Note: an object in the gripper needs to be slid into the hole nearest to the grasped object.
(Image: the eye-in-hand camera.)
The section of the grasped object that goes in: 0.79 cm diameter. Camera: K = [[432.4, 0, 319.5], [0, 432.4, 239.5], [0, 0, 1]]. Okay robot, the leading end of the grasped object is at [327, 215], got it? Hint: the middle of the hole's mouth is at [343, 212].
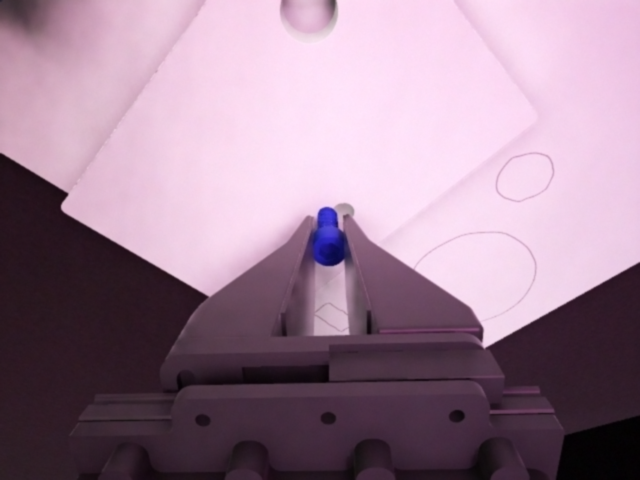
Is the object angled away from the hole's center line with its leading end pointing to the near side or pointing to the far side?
far side
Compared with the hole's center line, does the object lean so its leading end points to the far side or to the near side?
far side
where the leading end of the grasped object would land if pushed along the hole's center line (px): [327, 213]
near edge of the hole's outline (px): [342, 203]
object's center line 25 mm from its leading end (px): [329, 247]
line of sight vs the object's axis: 27 degrees
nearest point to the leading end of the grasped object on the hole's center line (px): [343, 214]
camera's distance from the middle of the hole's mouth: 17.4 cm
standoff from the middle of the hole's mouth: 1.3 mm
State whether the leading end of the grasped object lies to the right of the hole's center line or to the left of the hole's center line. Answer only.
left
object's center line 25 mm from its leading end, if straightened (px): [330, 255]
